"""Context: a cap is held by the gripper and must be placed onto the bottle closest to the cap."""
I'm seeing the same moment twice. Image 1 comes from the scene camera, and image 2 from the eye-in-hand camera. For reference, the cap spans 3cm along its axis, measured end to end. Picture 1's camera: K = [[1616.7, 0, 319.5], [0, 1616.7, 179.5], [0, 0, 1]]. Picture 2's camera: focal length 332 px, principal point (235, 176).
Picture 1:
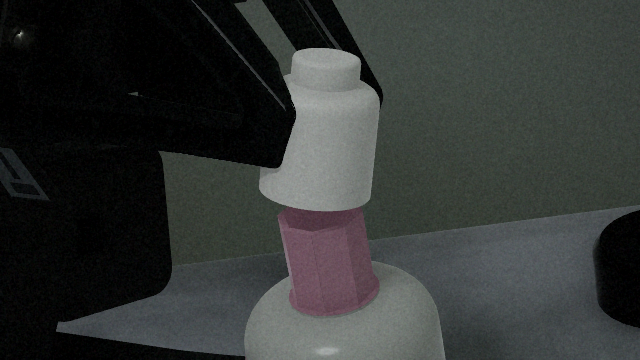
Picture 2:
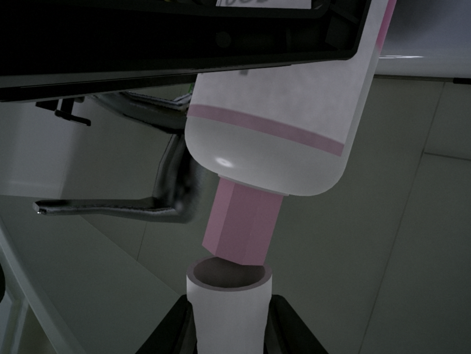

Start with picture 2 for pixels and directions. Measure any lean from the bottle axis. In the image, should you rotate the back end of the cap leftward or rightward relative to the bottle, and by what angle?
Leftward, 14°
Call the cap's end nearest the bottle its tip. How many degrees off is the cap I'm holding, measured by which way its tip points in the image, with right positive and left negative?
-14°
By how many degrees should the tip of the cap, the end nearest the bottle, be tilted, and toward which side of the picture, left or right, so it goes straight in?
14° to the right
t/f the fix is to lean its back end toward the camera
true
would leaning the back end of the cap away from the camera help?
no
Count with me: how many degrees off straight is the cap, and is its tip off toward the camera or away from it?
7 degrees, toward the camera.
